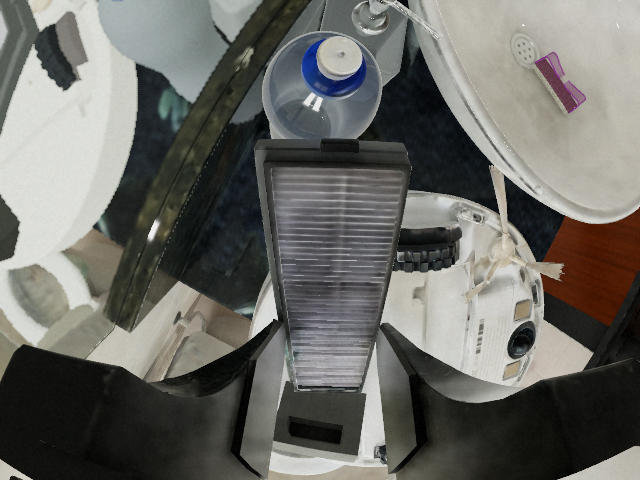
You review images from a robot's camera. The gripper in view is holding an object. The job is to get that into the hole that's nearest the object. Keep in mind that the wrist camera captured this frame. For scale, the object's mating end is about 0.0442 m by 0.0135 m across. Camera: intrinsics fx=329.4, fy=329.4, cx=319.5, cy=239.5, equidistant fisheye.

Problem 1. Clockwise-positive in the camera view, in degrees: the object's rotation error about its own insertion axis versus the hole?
-9°
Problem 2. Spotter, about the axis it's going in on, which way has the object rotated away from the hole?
Counterclockwise
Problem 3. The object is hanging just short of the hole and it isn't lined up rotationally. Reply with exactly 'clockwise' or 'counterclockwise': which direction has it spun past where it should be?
counterclockwise
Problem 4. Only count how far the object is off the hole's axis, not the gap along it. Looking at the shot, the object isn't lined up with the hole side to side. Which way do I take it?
Left
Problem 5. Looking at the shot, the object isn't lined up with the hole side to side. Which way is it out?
Right
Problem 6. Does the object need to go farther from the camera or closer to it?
Closer to the camera, by 2.3 mm.
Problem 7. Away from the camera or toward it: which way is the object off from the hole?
away
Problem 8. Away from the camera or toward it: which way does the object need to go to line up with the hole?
toward
